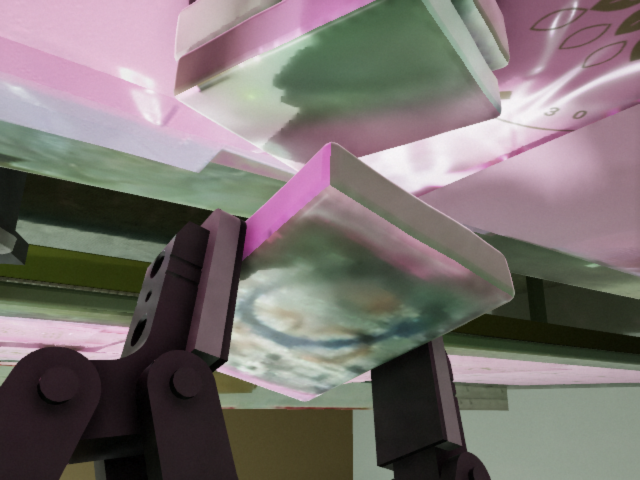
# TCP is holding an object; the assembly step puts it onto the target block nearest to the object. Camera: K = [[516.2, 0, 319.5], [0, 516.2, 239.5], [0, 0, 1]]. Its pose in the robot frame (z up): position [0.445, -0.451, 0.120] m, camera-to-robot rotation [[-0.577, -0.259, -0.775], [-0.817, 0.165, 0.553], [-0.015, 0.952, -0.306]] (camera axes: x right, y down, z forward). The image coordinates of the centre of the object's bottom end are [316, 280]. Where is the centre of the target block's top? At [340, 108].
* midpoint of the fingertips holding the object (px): [316, 294]
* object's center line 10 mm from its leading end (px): [314, 312]
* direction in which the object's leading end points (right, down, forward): [0.04, -0.76, 0.64]
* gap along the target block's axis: 46.9 mm
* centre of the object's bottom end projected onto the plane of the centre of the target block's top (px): [319, 124]
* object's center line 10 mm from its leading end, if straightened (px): [315, 318]
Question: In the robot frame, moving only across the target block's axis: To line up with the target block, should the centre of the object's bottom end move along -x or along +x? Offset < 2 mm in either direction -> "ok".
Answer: +x
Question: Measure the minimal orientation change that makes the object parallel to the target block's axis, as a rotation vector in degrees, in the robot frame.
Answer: [-12, -19, 0]
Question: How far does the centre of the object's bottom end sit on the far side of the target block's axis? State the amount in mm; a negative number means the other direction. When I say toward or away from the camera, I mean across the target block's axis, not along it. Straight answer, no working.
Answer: +8.7
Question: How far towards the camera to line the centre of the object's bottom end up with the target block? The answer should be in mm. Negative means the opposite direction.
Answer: +8.7
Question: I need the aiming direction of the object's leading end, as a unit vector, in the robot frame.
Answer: [-0.32, 0.20, -0.93]
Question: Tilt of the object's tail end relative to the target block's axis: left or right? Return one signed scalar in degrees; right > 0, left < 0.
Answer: -1
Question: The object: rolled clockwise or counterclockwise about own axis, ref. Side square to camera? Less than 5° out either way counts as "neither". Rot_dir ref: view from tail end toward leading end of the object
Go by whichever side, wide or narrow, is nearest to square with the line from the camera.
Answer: clockwise
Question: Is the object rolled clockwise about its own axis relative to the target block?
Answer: no
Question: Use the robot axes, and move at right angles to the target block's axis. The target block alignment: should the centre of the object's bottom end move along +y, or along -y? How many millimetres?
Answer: 9.9 mm -y
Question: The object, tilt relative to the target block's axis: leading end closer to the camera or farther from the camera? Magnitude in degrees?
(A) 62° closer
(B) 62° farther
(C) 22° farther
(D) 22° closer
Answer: C
